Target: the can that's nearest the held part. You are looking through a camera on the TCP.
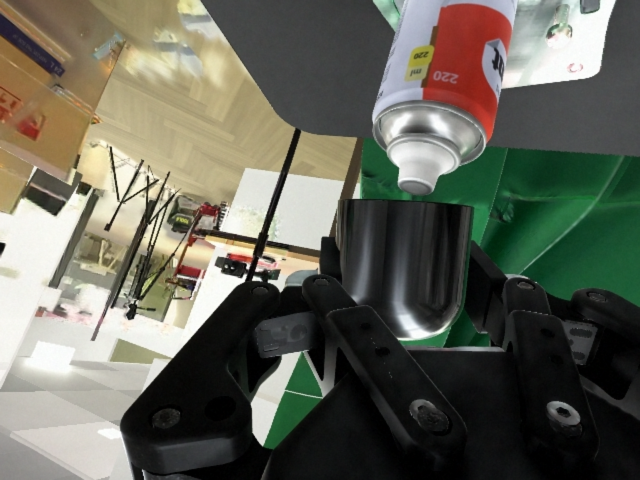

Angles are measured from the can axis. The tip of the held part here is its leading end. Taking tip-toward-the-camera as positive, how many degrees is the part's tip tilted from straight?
19 degrees
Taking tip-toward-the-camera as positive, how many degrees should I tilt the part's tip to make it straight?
-19 degrees
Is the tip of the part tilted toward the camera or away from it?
toward
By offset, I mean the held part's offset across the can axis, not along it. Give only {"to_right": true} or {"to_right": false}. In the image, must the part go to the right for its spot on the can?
{"to_right": true}
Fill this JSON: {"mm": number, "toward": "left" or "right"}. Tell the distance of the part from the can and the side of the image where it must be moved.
{"mm": 3.0, "toward": "right"}
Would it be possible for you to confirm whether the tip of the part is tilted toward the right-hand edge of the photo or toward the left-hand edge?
It is tilted toward the left-hand edge.
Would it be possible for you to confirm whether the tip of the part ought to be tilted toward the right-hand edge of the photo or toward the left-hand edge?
It ought to be tilted toward the right-hand edge.
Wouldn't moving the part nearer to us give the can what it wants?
No
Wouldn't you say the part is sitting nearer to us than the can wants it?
Yes
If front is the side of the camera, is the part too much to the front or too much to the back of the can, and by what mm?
Too much to the front, 9.2 mm.
